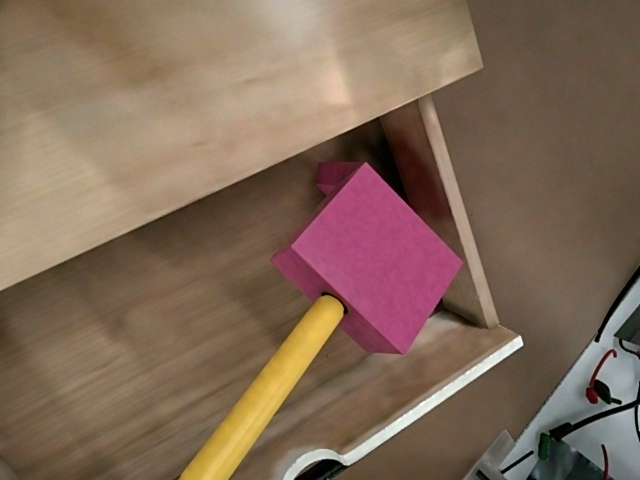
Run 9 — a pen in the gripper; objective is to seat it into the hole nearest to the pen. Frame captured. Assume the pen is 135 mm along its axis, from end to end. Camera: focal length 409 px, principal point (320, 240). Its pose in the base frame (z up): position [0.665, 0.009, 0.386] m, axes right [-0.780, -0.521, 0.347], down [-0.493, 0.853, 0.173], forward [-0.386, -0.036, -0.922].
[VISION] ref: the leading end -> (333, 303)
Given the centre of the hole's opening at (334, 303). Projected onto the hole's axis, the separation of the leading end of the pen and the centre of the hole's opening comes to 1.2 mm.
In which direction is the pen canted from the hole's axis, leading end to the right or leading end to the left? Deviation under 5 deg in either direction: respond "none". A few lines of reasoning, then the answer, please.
Leading end at (333, 303)
50 mm back along its center line: (269, 391)
If it were straight, that would be at (266, 391)
The difference has a component of 2.8 px to the right
At about 2.38 px/mm, that's 2.8 / 2.38 = 1.2 mm
Its back end leans asin(1.2 / 50) = 1° that way, so its leading end points to the left
Answer: none
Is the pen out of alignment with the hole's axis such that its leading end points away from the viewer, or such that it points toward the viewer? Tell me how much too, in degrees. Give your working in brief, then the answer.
If it were straight, the pen would be seen about 71° from end-on
It's seen about 64° from end-on
Its back end leans 71 - 64 = 7° toward the viewer, so its leading end points away from the viewer
Answer: 7 deg away
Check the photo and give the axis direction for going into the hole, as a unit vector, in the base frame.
[-0.28, -0.91, -0.29]
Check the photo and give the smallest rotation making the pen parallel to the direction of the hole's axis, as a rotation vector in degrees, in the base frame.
[-7, 1, 3]
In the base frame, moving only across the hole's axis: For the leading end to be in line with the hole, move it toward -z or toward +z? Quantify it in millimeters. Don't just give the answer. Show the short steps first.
Move to the right ≈ 0.4 mm, along [-0.87, 0.11, 0.49]
Move away from the viewer ≈ 1.8 mm, along [-0.42, 0.39, -0.82]
z: 0.4 × 0.49 + 1.8 × -0.82 = -1.3 mm
Answer: 1.3 mm -z
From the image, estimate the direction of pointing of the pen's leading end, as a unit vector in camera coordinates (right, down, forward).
[0.55, -0.65, 0.53]
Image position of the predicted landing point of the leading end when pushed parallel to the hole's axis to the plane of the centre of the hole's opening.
(334, 301)
